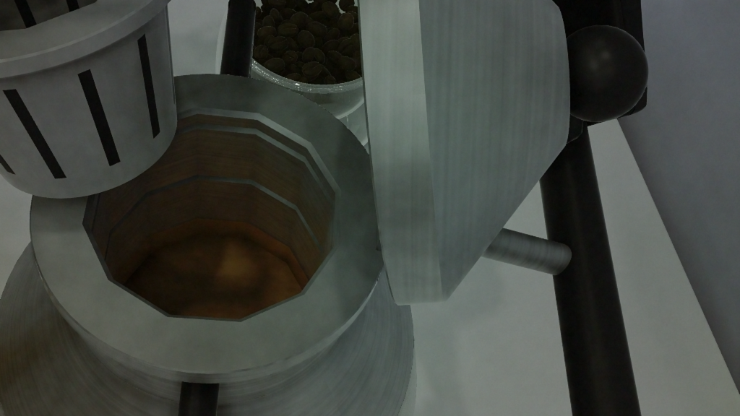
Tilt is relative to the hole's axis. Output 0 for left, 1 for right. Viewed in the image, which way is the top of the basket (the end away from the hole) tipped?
0
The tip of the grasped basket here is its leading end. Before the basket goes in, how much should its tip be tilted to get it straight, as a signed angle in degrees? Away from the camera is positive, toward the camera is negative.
+12°
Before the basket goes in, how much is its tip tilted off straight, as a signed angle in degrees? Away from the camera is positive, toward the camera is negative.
-12°
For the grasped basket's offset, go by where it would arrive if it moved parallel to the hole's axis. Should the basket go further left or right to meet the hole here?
right
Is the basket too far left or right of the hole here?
left
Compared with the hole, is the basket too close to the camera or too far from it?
Too far
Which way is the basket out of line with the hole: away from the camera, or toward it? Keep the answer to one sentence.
It is out of line away from the camera.
